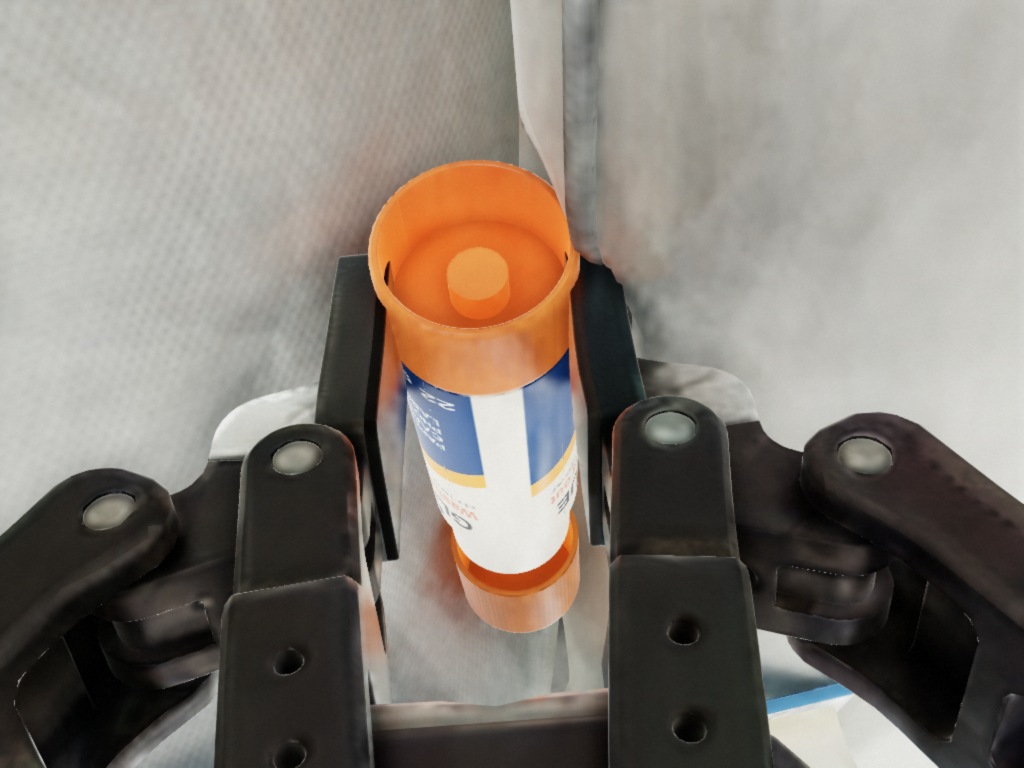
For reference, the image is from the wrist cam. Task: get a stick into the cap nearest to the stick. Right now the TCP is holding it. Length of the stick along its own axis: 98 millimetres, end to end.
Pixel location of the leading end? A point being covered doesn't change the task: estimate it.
[510, 517]
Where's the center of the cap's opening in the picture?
[514, 535]
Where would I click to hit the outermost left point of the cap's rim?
[456, 545]
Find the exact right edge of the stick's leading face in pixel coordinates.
[568, 507]
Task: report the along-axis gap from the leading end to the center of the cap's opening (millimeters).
12.7
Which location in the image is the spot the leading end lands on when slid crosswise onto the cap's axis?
[510, 509]
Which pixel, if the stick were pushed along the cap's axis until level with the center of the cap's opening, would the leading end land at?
[514, 542]
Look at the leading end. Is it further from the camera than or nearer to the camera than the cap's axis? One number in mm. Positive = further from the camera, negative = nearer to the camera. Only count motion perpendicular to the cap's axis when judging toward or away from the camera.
-1.6
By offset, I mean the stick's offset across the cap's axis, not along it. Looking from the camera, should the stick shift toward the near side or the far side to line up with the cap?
Far side
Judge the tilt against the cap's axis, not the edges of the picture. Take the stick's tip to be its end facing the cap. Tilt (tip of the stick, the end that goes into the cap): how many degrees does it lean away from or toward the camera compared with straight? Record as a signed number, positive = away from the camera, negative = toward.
4°
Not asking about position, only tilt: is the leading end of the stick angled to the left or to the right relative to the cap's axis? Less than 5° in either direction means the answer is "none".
none
